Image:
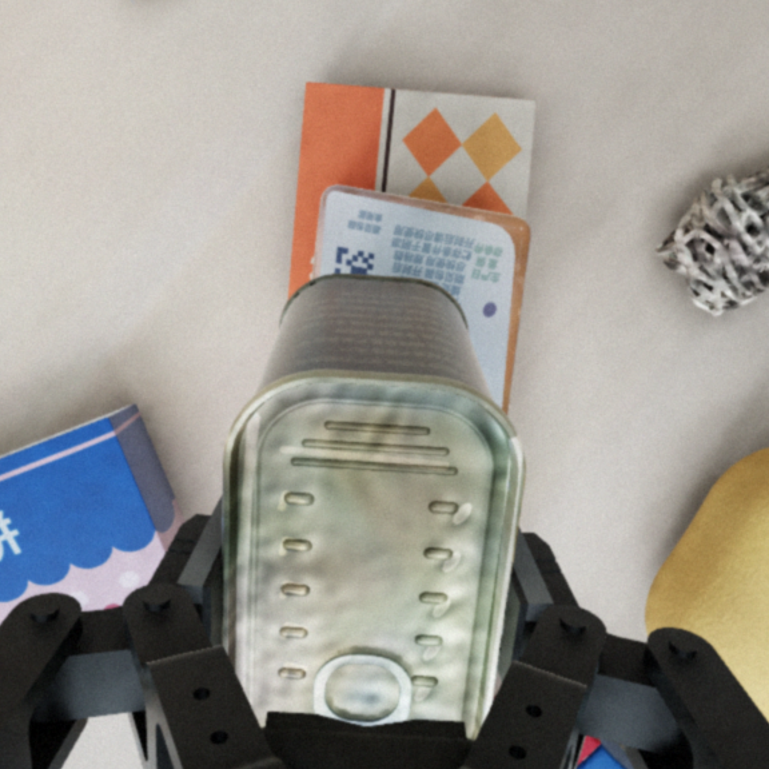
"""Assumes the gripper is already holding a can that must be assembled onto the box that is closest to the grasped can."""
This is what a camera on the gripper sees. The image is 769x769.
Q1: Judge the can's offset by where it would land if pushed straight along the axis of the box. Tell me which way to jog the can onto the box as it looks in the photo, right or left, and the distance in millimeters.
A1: Right, 11 millimeters

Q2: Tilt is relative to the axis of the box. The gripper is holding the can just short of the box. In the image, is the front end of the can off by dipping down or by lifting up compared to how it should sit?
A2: up

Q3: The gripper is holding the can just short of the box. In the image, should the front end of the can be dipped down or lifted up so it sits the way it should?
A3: down

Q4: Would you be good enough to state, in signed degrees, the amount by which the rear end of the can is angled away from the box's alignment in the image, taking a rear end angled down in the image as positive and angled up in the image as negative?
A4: +16°
